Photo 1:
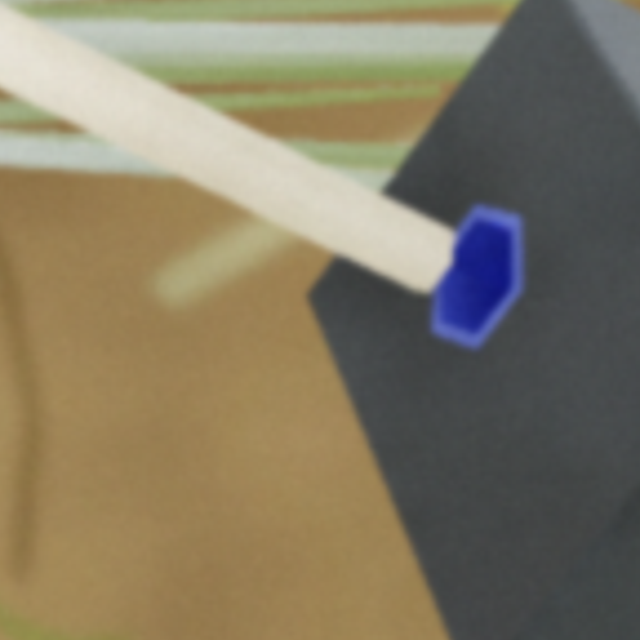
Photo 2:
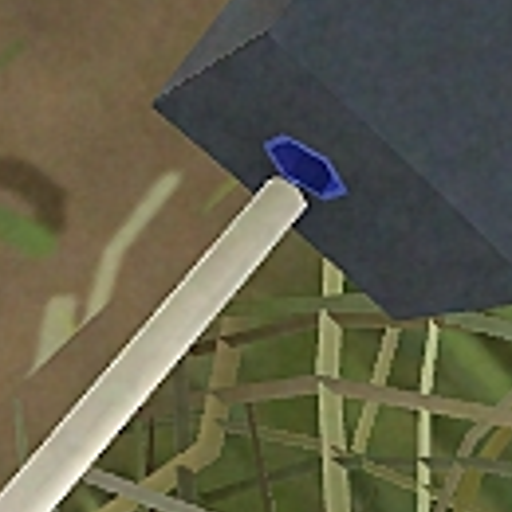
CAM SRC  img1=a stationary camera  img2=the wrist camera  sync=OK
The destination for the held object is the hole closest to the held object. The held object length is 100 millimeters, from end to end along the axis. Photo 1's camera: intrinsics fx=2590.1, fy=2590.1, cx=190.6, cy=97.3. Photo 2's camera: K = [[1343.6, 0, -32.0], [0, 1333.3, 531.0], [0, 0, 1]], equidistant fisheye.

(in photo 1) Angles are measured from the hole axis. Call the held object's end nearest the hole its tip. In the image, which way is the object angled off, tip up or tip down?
Tip down

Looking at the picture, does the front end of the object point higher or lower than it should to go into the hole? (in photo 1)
lower

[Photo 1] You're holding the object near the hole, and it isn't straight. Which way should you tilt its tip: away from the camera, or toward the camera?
away
